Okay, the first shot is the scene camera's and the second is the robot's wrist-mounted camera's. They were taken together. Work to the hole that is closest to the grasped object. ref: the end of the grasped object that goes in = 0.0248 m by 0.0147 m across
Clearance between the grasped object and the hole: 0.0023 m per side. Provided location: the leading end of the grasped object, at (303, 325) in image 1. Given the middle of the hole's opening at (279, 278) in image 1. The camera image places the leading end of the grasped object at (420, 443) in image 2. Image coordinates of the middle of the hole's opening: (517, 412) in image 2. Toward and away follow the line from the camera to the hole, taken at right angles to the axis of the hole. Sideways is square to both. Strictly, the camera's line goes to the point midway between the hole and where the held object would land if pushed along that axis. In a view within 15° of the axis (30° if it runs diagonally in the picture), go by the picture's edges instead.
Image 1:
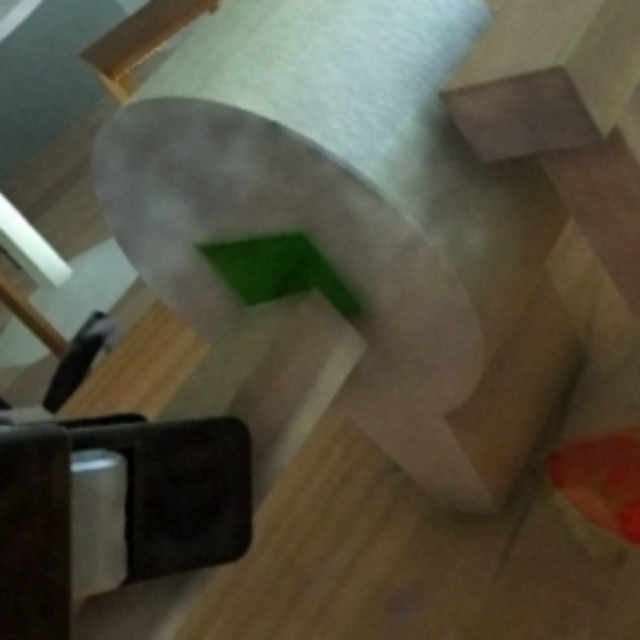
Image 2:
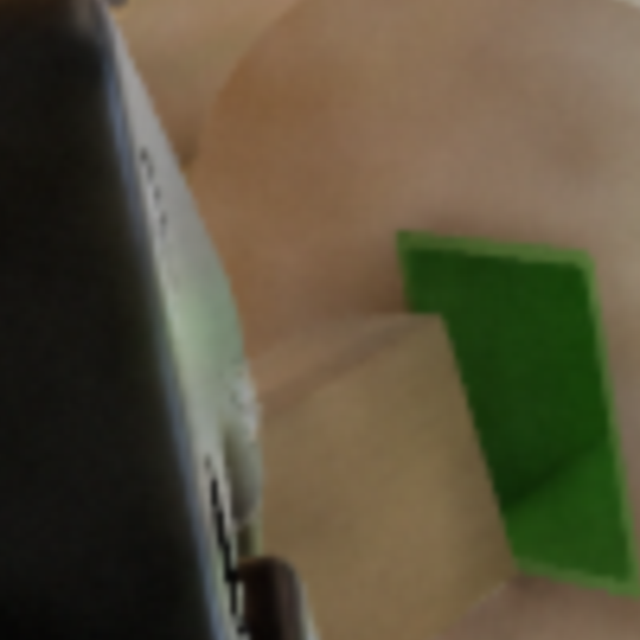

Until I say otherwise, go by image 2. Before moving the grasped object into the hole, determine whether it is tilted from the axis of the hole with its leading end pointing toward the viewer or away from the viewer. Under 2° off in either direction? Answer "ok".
ok

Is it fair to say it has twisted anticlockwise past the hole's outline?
Yes

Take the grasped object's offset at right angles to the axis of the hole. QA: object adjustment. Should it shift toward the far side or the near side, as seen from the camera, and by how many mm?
Near side, 8.3 mm

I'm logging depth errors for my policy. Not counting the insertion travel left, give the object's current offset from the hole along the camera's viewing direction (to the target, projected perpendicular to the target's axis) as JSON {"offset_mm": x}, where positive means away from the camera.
{"offset_mm": 8.3}

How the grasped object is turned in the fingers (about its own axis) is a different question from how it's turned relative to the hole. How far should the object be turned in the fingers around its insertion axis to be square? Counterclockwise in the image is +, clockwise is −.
-8°

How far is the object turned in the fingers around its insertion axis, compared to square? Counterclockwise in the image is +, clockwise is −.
8°

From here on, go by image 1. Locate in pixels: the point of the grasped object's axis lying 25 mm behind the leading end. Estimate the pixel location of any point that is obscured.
(225, 433)

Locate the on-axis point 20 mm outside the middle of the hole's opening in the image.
(217, 361)

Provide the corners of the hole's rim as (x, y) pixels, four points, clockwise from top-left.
(198, 247), (302, 232), (364, 311), (259, 319)

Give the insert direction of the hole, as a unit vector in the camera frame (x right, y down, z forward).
[0.42, -0.68, 0.60]

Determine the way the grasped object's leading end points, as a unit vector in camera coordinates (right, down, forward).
[0.42, -0.68, 0.60]

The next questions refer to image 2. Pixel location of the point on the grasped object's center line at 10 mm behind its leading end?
(348, 491)

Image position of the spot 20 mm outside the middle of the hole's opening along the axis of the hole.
(370, 511)

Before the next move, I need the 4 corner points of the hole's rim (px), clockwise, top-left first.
(403, 245), (584, 265), (633, 583), (457, 543)

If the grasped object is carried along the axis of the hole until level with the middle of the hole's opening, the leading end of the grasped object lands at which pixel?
(447, 425)

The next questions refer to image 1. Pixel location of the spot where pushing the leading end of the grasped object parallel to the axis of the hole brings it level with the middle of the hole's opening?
(314, 309)
